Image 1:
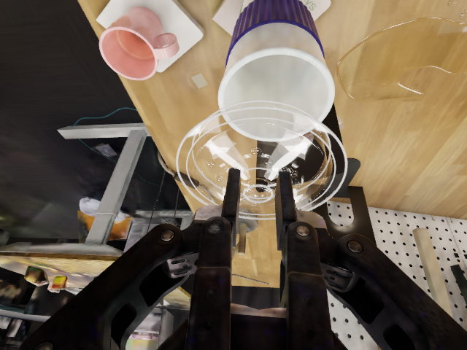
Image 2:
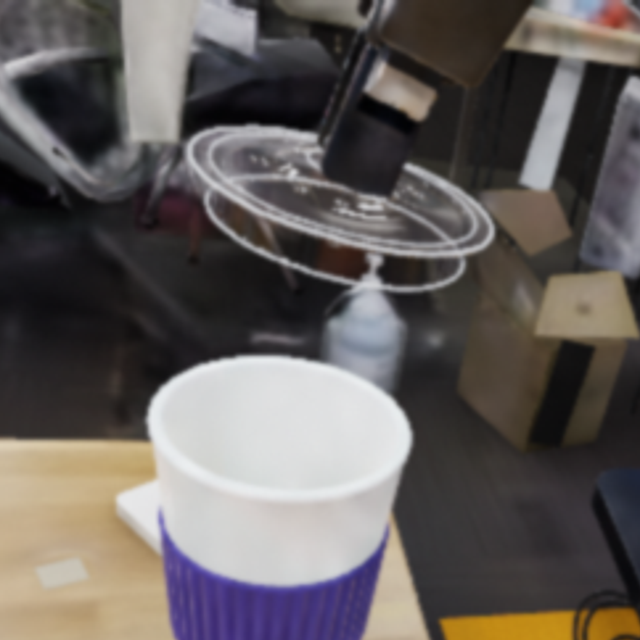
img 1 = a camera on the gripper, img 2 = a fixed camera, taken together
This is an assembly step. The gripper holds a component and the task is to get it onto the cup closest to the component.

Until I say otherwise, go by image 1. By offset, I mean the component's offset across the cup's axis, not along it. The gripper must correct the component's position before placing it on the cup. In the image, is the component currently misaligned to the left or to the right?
To the left

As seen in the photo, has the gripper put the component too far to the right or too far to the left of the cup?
It has put it too far to the left.

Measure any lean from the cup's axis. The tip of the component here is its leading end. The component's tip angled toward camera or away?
away

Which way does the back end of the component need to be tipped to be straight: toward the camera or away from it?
The back end needs to be tipped away from the camera.

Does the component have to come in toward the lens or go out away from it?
out

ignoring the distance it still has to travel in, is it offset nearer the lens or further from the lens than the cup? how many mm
nearer the lens, 14 mm
